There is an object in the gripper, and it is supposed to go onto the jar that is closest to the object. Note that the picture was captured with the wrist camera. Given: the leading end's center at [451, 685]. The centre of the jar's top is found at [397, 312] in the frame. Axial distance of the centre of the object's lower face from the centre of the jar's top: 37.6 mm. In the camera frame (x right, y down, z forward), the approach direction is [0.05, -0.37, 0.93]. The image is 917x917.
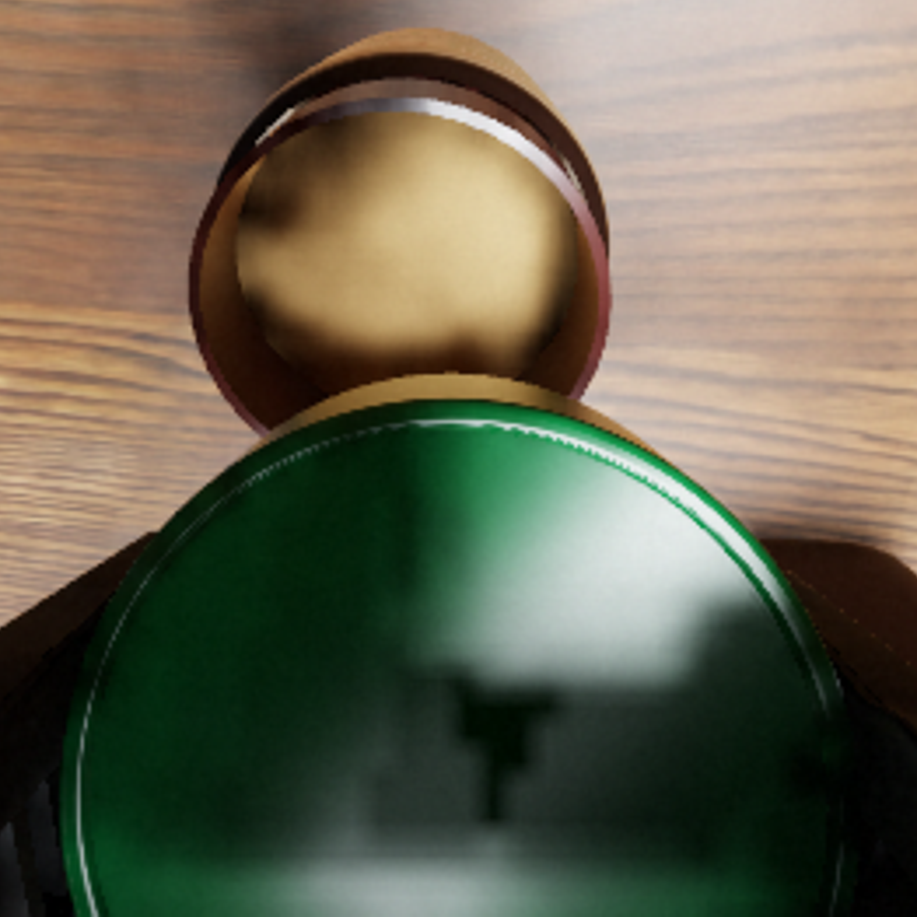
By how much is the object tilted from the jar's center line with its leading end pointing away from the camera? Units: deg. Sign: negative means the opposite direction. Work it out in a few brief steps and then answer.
If it were straight, the object would be seen about 49° from end-on
It's seen about 25° from end-on
Its tail end leans 49 - 25 = 24° towards the camera, so its leading end points away from the camera
Answer: 24

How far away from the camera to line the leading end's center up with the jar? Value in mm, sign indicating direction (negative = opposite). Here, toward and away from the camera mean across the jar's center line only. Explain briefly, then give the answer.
Leading end at [451, 685], jar at [397, 312]
Gap along the axis ≈ 37.6 mm
Pushed straight on, it lands at [453, 478]
Its miss has a component of 160.9 px away from the camera
Scale that way ≈ 6.01 px/mm
Offset = 160.9 / 6.01 = 26.8 mm
Answer: -26.8
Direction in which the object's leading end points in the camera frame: [0.04, 0.03, 1.00]
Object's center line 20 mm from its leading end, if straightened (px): [448, 884]
